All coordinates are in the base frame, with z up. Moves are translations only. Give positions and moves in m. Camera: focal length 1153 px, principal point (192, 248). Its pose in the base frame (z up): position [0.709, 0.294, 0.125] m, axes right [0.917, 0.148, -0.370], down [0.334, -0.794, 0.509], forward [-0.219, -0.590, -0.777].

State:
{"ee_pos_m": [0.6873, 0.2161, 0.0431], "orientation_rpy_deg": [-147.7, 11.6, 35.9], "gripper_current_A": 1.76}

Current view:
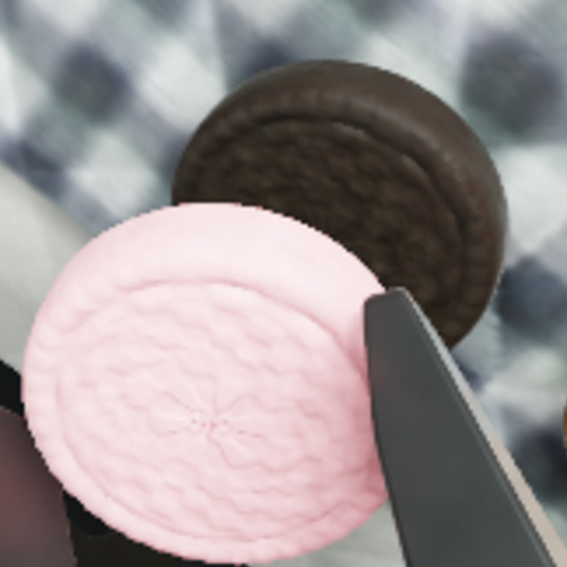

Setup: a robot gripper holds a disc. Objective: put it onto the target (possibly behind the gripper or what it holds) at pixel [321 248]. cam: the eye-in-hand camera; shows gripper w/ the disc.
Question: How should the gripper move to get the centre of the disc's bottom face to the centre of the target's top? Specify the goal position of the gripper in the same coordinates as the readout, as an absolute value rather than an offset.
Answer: [0.6903, 0.2165, 0.0178]

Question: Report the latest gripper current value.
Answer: 1.76 A
